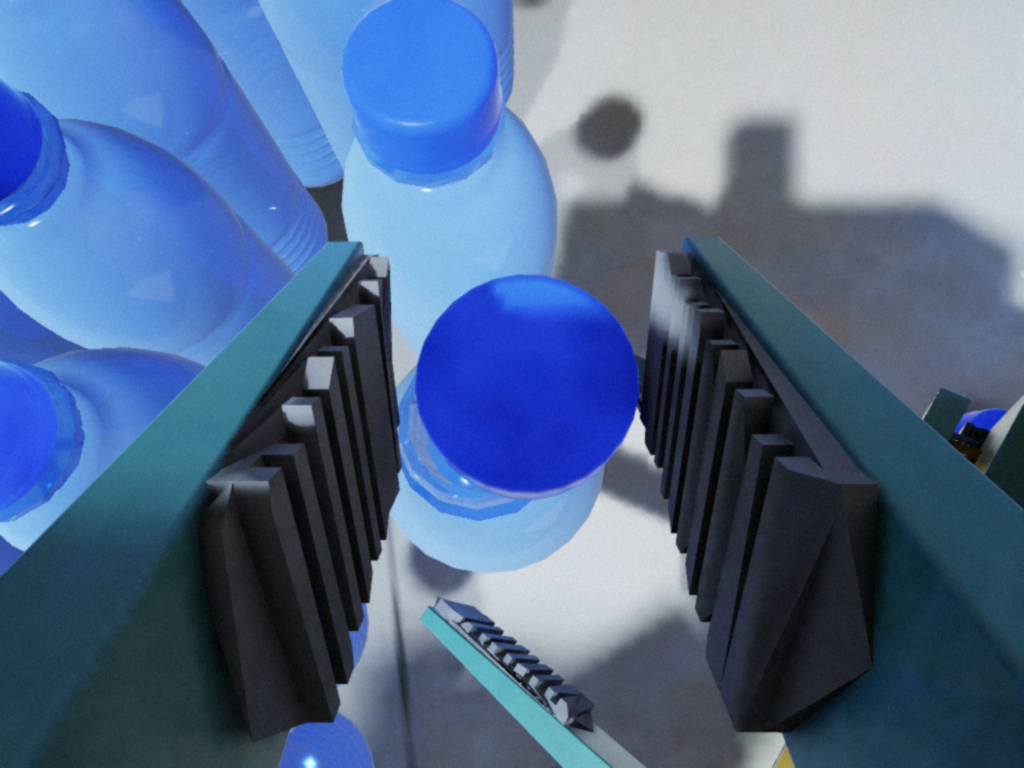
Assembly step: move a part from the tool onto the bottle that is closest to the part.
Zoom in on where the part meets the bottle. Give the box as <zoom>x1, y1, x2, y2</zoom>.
<zoom>310, 230, 800, 720</zoom>
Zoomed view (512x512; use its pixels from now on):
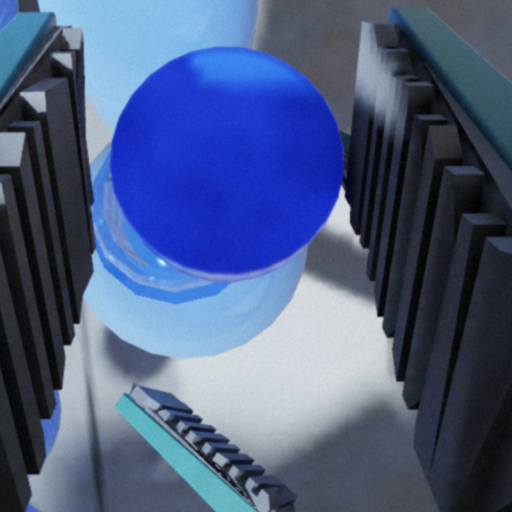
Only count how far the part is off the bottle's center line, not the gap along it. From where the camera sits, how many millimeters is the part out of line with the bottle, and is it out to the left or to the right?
8.2 mm, to the right
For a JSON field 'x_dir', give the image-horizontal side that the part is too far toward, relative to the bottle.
right
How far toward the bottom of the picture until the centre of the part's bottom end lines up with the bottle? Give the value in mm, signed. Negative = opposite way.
2.0
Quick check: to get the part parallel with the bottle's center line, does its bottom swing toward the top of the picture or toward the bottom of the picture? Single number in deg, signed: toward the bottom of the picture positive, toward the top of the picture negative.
-1
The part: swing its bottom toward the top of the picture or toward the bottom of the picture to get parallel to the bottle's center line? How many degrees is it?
up, 1°
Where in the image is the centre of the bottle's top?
[171, 199]
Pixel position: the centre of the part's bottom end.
[225, 175]
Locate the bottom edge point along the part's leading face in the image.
[226, 282]
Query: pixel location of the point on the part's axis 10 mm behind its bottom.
[226, 159]
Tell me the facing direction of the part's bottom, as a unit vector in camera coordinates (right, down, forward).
[0.01, 0.21, 0.98]
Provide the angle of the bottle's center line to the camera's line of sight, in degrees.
9°
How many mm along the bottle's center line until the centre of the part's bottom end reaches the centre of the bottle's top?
Hard to tell when looking along the axis: about 0 to 11 mm. A side view would settle it.
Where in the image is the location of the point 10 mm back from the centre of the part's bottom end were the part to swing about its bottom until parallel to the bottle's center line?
[227, 161]
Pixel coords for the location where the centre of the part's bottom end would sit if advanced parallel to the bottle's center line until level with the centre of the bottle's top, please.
[225, 185]
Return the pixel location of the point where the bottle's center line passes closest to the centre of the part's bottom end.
[166, 189]
